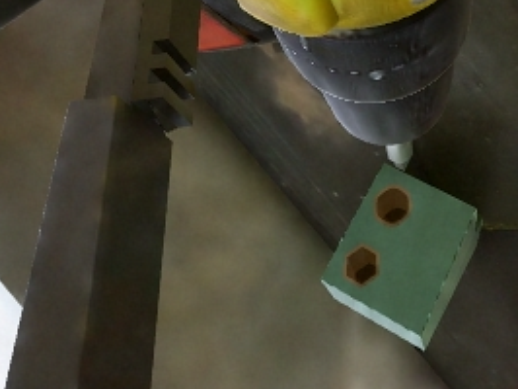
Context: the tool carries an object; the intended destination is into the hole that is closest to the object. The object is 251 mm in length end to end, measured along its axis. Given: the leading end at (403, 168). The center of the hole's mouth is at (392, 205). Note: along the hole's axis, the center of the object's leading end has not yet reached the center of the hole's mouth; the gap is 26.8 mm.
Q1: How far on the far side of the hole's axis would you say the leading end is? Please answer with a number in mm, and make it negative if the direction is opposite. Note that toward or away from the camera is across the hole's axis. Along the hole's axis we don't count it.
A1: 4.6
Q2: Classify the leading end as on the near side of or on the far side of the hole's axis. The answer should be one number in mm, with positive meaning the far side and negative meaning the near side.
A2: 4.6
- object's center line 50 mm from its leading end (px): (393, 117)
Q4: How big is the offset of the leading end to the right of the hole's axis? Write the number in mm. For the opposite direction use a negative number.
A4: 7.4
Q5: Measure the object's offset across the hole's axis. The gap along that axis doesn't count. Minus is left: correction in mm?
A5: -7.4 mm
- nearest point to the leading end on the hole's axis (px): (387, 184)
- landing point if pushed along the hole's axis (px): (407, 189)
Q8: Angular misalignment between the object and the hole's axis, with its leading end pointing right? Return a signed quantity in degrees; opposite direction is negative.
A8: 0.4
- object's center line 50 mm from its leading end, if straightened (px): (394, 117)
